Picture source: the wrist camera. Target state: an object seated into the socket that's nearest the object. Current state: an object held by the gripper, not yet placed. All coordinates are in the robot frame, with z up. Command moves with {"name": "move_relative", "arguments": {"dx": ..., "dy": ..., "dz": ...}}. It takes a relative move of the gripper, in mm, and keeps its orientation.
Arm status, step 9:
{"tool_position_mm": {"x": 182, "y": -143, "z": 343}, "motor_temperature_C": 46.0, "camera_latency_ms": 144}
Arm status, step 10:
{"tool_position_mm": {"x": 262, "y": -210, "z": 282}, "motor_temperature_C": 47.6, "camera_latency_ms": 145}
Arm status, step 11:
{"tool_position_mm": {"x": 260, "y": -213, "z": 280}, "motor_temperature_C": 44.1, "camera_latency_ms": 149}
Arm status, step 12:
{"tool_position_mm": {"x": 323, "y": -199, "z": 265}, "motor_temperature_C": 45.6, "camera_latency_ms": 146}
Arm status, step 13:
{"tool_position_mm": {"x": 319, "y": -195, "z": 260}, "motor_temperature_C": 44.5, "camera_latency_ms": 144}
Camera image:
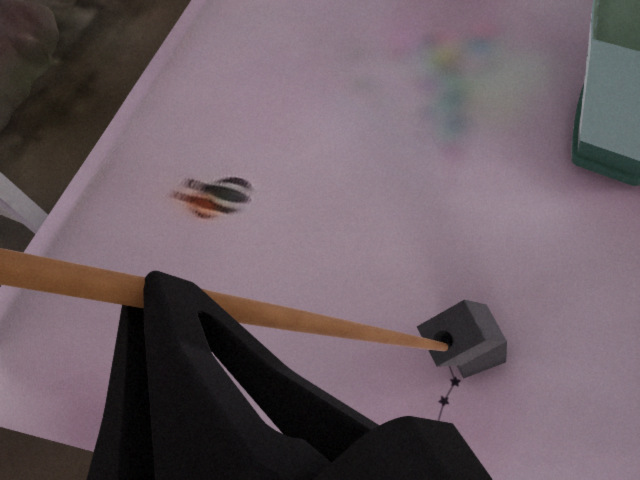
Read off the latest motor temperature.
44.5 C
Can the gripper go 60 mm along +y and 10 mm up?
{"name": "move_relative", "arguments": {"dx": 0, "dy": 60, "dz": 10}}
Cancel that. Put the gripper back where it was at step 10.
{"name": "move_relative", "arguments": {"dx": -57, "dy": -15, "dz": 22}}
